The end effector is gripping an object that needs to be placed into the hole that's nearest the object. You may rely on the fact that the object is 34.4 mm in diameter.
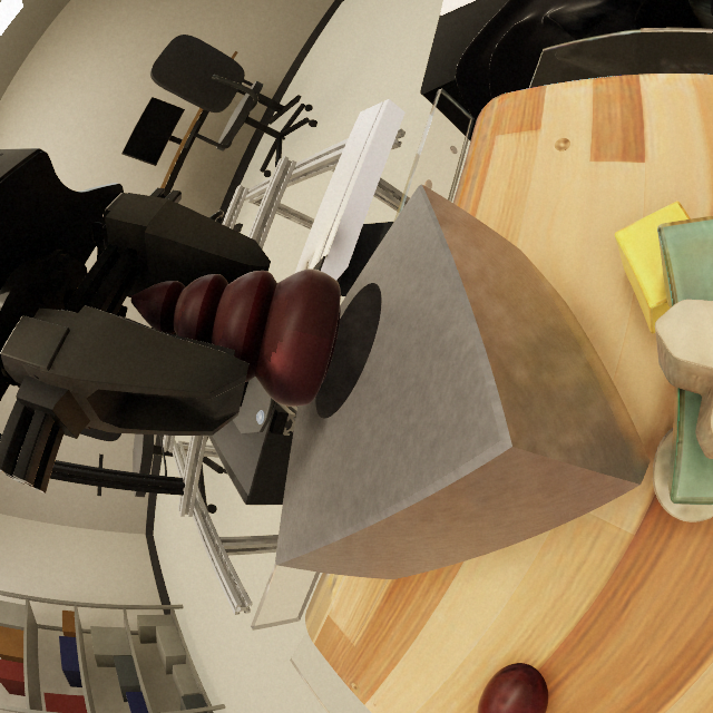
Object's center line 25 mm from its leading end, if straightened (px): (234, 307)
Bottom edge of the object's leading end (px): (314, 401)
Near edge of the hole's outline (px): (368, 358)
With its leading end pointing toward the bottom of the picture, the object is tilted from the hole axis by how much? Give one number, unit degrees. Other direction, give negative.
-8.3
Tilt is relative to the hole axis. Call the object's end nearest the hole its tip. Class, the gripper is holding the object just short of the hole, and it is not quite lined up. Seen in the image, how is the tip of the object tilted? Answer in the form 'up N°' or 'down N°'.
up 8.3°
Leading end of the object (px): (328, 344)
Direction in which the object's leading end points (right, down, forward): [0.95, 0.22, 0.24]
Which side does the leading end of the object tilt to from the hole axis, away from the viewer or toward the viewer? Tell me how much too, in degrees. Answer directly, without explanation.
4.1° toward
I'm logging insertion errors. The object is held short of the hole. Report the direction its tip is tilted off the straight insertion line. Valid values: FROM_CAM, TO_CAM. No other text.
TO_CAM
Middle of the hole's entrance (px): (344, 349)
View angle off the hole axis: 73.9°
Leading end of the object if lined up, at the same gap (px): (328, 342)
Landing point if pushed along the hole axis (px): (344, 350)
